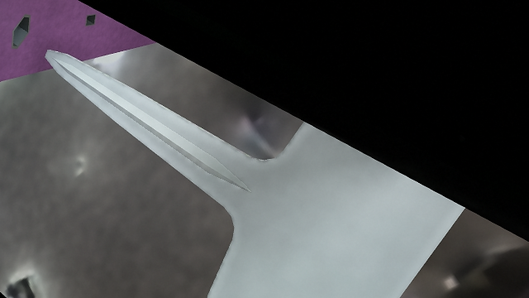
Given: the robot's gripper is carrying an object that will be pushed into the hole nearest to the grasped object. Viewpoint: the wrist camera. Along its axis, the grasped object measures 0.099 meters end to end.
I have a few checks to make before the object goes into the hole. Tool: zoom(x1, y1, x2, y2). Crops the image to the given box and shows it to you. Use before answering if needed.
zoom(0, 0, 180, 180)
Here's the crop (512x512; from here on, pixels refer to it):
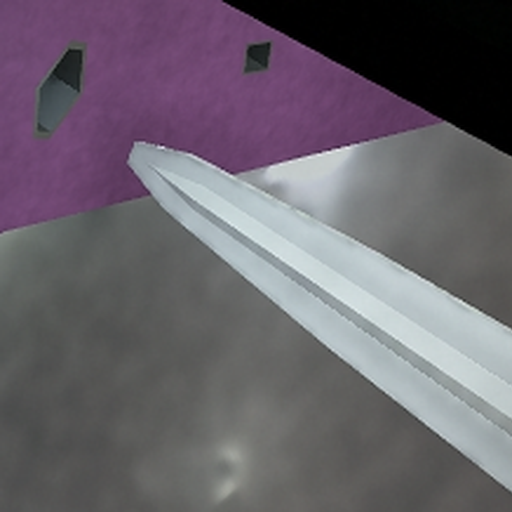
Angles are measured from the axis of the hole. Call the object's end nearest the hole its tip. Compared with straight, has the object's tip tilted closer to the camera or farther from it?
Closer to the camera.
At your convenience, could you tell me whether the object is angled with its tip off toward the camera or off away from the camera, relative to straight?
Toward
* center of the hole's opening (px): x=59, y=90
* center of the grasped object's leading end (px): x=135, y=152
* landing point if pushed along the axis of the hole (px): x=93, y=123
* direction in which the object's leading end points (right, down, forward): [-0.82, -0.53, 0.21]
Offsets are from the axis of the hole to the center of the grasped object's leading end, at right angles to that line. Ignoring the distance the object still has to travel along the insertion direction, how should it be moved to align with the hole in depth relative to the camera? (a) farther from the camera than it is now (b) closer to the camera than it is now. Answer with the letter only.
b
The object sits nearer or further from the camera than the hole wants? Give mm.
Further, 5.0 mm.
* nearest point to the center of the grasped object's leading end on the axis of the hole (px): x=102, y=120
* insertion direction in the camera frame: [-0.80, -0.53, 0.28]
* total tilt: 4.0°
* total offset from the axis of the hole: 5.0 mm
